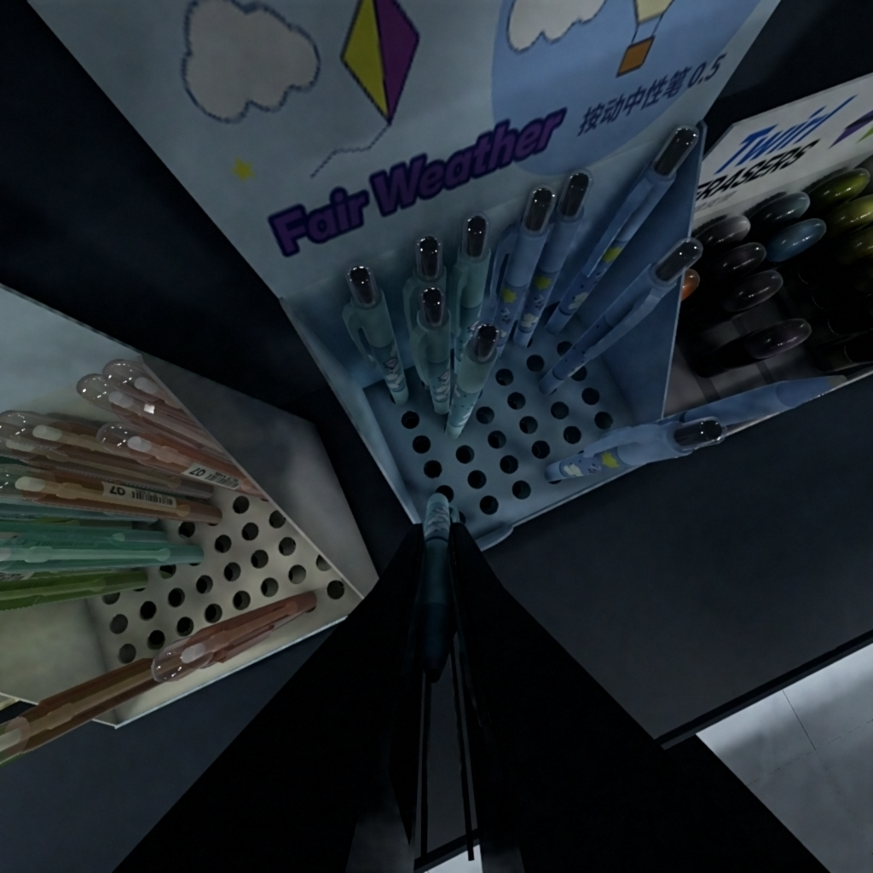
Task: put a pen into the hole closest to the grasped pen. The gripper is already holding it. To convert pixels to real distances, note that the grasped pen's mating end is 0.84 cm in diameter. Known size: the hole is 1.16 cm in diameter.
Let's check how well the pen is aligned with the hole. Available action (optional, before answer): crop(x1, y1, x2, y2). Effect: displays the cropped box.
crop(380, 440, 480, 540)
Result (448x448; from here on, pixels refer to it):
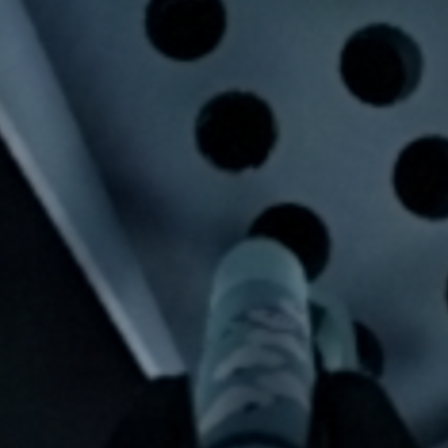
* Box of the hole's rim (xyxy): [245, 203, 330, 289]
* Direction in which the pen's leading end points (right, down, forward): [0.01, 0.00, 1.00]
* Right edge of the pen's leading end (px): [291, 264]
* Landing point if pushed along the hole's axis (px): [260, 262]
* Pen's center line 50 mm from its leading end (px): [256, 363]
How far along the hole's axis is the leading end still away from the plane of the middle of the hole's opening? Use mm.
Can't tell exactly from nearly end-on: about 0 to 9 mm. A side view would settle it.
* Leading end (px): [260, 264]
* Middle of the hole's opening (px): [288, 246]
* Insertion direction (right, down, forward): [0.02, 0.11, 0.99]
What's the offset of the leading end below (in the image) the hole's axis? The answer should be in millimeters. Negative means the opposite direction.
2.2
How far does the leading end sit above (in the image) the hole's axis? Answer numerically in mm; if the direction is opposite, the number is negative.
-2.2
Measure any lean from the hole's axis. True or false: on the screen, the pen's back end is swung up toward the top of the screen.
False
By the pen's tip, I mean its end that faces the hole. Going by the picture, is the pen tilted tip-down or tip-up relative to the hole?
tip-up
